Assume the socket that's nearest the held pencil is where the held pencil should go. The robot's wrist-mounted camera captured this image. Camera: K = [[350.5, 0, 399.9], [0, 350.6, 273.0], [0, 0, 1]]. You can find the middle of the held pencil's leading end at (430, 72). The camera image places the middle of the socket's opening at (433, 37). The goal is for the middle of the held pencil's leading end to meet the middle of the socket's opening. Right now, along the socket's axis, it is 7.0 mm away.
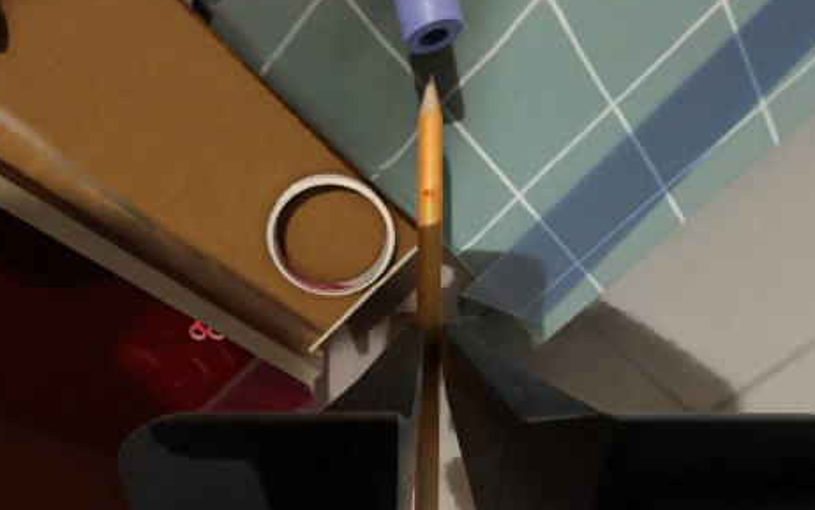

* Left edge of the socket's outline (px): (418, 43)
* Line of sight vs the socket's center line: 67°
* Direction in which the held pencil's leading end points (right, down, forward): [0.01, -1.00, -0.01]
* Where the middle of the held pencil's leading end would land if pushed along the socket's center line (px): (425, 49)
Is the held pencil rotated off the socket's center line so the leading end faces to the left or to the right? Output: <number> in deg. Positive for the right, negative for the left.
13
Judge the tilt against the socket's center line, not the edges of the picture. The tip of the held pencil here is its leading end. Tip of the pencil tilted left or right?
Right
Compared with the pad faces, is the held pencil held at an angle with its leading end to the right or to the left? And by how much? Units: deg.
0°
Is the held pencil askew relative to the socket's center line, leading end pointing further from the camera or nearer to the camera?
Further
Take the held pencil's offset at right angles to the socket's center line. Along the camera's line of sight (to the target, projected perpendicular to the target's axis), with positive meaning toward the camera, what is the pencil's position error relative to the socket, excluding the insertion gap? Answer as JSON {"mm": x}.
{"mm": -5}
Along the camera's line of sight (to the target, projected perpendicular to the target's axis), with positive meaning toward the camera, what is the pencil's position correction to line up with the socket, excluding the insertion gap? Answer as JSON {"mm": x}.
{"mm": 5}
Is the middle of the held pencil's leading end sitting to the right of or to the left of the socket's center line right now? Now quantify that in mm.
Left, 3 mm
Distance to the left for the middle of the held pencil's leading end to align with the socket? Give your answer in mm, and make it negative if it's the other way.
-3
